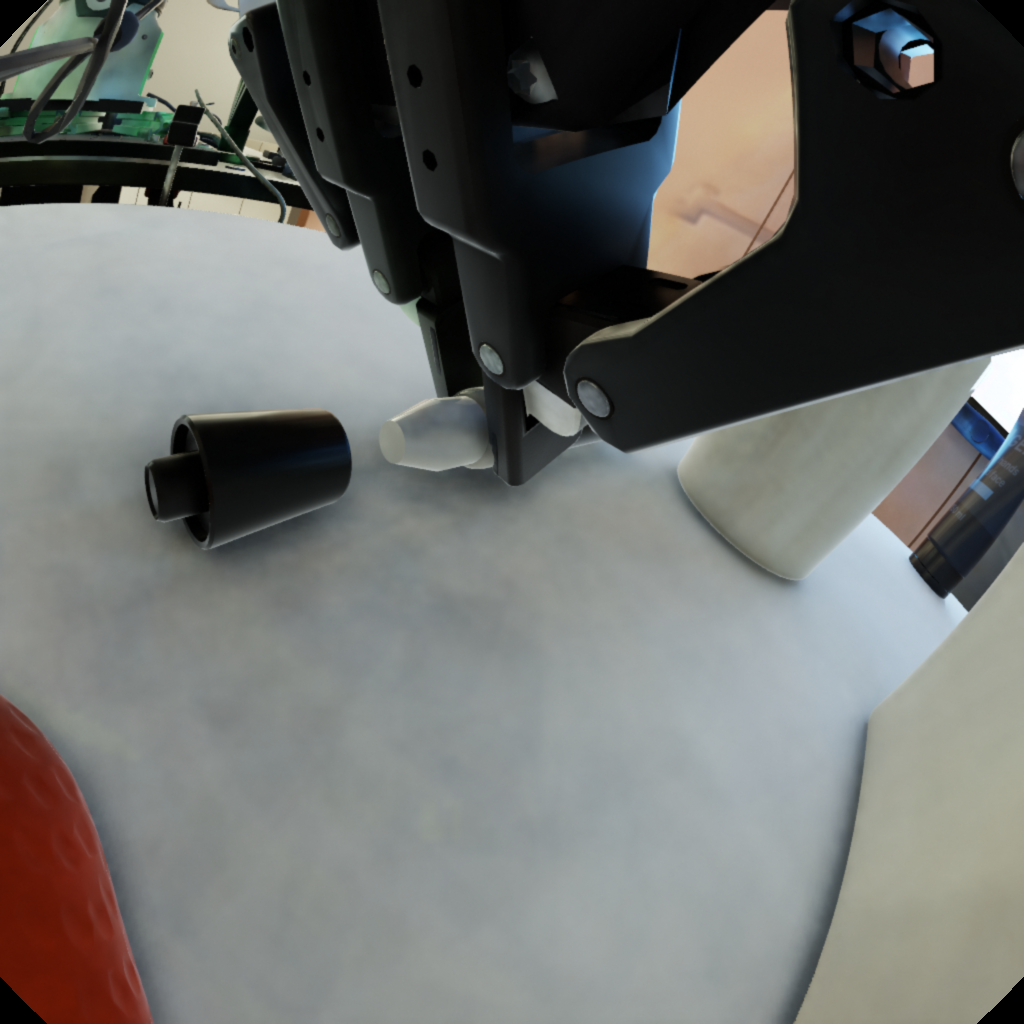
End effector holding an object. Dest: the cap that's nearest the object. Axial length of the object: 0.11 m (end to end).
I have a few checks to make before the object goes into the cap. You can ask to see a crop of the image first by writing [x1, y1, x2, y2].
[260, 340, 550, 630]
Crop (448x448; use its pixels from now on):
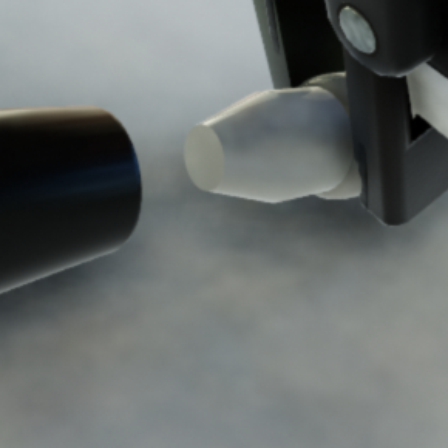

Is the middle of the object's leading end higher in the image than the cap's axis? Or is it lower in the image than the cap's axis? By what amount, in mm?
Higher, 0.3 mm

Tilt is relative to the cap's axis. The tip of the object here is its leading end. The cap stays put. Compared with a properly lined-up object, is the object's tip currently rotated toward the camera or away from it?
The tip is rotated 4.4° away from the camera.

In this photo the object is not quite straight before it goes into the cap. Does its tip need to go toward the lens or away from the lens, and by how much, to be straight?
Toward the lens, 4.4°

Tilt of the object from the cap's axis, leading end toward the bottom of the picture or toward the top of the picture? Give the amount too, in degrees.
Down, 0.5°

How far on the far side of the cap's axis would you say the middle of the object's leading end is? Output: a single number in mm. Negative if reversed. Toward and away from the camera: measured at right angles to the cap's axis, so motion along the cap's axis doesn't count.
-0.3

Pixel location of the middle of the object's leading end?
(203, 157)

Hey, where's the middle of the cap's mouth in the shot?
(100, 178)

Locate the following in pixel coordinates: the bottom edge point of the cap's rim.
(112, 246)

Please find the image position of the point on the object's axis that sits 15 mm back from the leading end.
(294, 142)

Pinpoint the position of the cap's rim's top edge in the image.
(89, 110)

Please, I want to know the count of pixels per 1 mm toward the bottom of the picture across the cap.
9.4

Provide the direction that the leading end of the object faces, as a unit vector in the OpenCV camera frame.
[-0.63, 0.23, -0.74]

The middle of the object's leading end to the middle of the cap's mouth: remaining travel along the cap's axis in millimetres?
14.5 mm

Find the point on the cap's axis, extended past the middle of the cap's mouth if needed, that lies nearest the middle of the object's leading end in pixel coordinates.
(202, 160)

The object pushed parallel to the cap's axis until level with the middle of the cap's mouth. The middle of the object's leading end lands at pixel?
(101, 175)

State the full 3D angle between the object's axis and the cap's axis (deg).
4.4°
